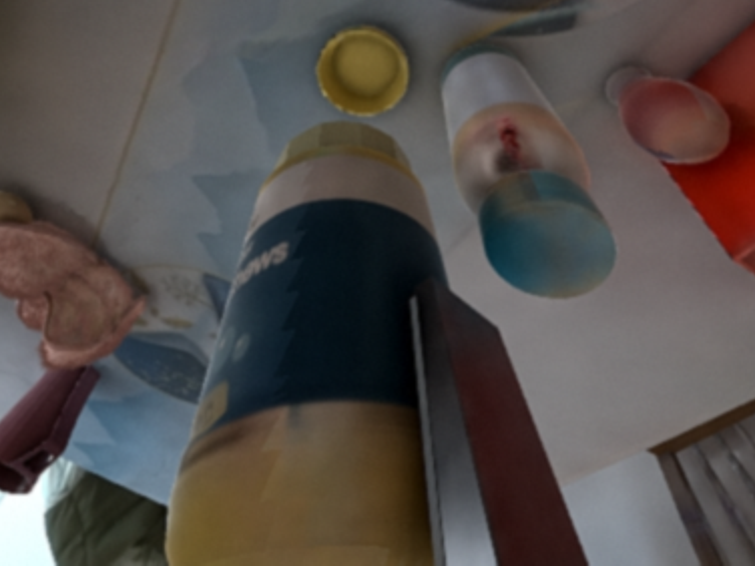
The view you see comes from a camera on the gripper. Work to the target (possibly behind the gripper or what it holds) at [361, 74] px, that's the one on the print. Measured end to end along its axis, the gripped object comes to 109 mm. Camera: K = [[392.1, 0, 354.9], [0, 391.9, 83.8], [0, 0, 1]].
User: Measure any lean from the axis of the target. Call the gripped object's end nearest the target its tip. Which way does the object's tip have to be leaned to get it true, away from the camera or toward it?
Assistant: Away
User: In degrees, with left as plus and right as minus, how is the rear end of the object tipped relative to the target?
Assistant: -10°
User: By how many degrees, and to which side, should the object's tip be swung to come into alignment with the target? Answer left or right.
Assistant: 10 degrees, right
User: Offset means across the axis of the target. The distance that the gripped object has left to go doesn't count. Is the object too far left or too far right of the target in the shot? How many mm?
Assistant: Right, 5 mm
